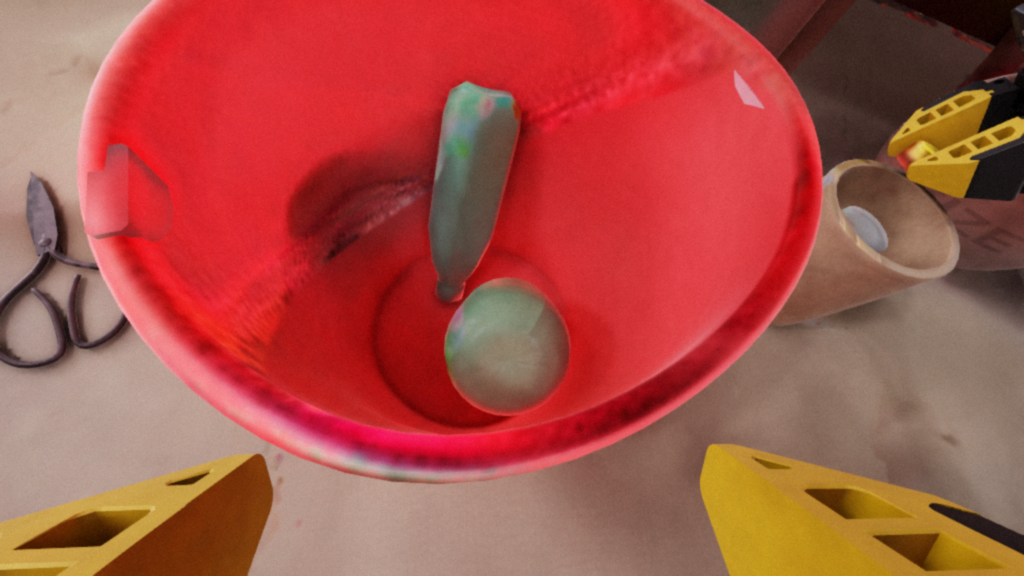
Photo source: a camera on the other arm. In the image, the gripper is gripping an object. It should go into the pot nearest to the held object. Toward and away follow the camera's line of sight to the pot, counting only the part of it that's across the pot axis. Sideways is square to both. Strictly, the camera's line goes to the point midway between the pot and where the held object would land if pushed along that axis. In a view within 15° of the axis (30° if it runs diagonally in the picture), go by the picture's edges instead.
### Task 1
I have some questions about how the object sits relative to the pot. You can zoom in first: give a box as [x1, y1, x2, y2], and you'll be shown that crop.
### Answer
[744, 50, 1024, 330]
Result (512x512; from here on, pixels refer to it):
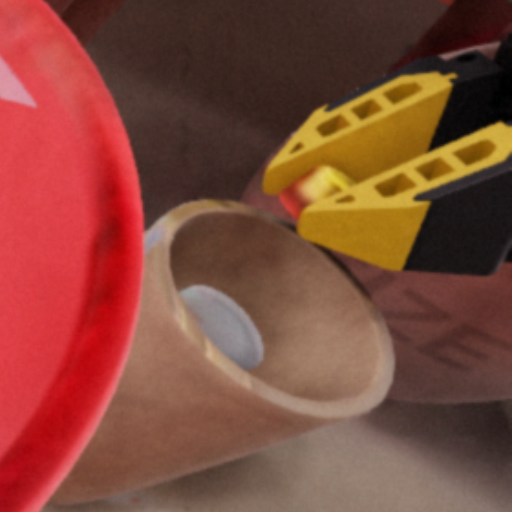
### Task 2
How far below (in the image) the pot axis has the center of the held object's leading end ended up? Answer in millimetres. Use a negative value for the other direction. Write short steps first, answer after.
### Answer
Leading end at (305, 214), pot at (275, 300)
Gap along the axis ≈ 28.6 mm
Pushed straight in, it lands at (245, 252)
Its miss has a component of 57.8 px up in the image
Scale that way ≈ 2.14 px/mm
Offset = 57.8 / 2.14 = 27.0 mm
Answer: -27.0
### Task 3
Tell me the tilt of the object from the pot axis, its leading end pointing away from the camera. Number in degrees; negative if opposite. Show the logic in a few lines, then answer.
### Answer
If it were straight, the object would be seen about 65° from end-on
It's seen about 77° from end-on
Its rear end leans 77 - 65 = 12° away from the camera, so its leading end points towards the camera
Answer: -12
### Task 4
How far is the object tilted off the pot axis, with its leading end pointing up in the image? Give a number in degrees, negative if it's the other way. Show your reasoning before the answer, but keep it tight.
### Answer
Leading end at (305, 214)
10 mm back along its center line: (330, 198)
If it were straight, that would be at (328, 199)
The difference has a component of 0.6 px up in the image
At about 2.32 px/mm, that's 0.6 / 2.32 = 0.3 mm
Its rear end leans asin(0.3 / 10) = 2° that way, so its leading end points down in the image
Answer: -2
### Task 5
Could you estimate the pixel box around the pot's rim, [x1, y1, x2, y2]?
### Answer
[170, 210, 380, 401]
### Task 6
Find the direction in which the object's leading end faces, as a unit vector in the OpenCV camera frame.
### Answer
[-0.33, 0.50, 0.80]
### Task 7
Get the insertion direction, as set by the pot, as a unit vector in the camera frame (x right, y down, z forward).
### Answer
[-0.16, 0.40, 0.90]
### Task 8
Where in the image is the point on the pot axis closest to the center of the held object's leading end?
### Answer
(338, 264)
